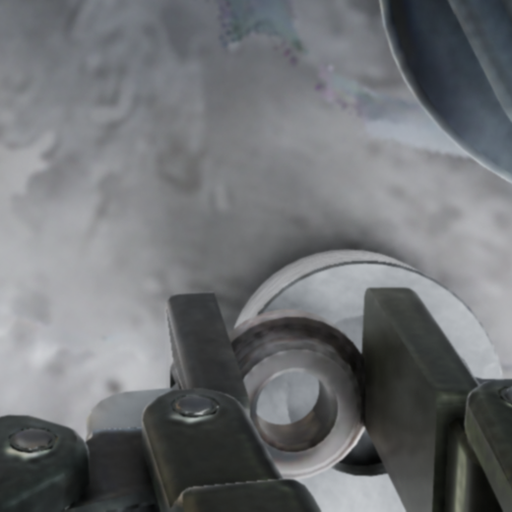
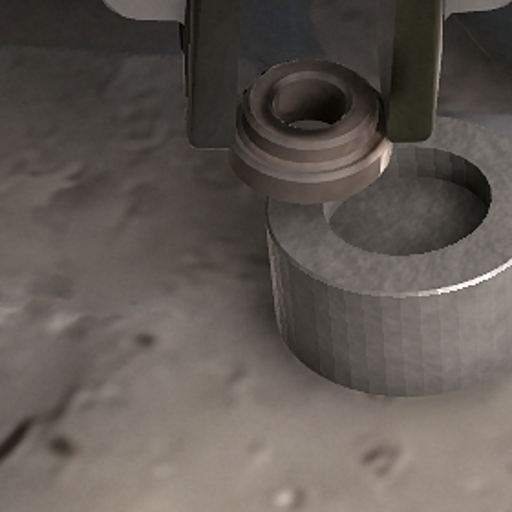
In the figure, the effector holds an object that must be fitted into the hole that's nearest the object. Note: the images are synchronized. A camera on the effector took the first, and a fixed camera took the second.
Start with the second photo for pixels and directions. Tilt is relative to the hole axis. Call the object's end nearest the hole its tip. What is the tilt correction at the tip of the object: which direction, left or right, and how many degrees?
Right, 5.3°

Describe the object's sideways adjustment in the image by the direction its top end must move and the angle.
Left, 5.3°

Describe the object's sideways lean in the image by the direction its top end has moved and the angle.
Right, 5.3°

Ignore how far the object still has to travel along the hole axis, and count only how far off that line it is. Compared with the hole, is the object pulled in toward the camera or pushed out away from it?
Pushed out

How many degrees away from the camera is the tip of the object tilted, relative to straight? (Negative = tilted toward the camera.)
5.6°

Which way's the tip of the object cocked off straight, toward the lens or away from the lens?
Away

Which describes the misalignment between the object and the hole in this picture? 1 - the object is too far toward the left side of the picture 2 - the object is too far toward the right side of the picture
1

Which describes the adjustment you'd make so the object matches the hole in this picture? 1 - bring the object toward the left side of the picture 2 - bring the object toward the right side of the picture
2

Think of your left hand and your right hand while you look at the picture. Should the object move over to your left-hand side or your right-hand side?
It should move over to the right-hand side.
